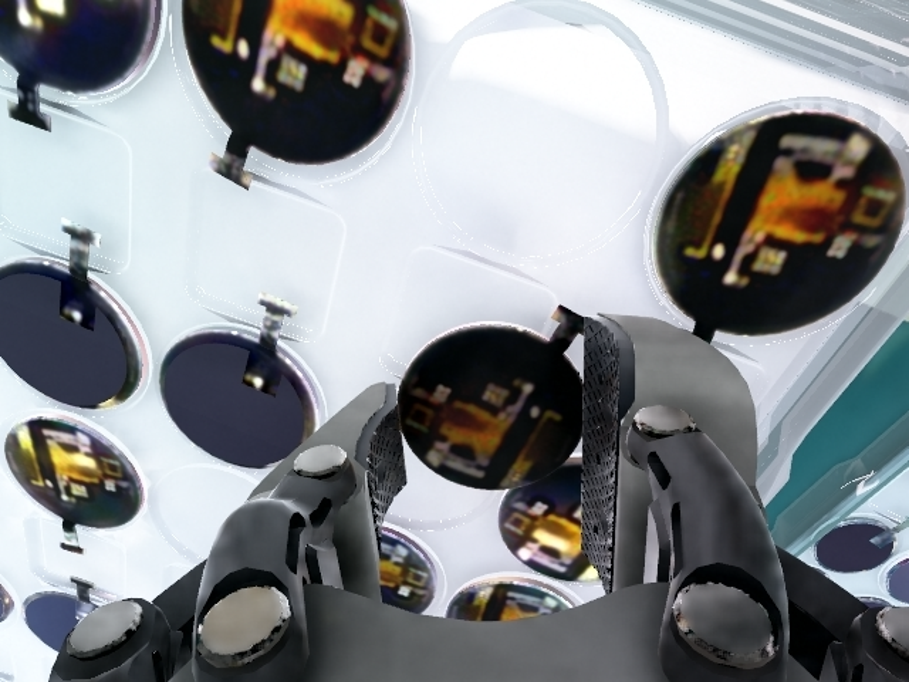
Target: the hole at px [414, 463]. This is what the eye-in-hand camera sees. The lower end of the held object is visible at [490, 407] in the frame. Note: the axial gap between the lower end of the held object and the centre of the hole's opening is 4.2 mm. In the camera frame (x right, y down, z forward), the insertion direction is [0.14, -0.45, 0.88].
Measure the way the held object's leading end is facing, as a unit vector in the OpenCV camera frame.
[0.07, -0.39, 0.92]

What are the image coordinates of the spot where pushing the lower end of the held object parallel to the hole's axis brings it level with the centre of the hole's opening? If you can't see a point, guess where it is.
[492, 398]

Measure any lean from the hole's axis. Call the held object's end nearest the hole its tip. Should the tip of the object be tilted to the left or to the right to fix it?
The tip should be tilted to the right.

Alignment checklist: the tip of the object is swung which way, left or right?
left

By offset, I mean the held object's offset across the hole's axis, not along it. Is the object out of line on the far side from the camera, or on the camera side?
On the camera side, 27.1 mm.

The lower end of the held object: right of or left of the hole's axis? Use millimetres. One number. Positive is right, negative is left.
15.9

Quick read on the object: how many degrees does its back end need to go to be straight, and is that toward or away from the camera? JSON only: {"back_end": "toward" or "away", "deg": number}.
{"back_end": "away", "deg": 5}

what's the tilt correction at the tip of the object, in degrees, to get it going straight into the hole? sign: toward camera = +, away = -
+5°
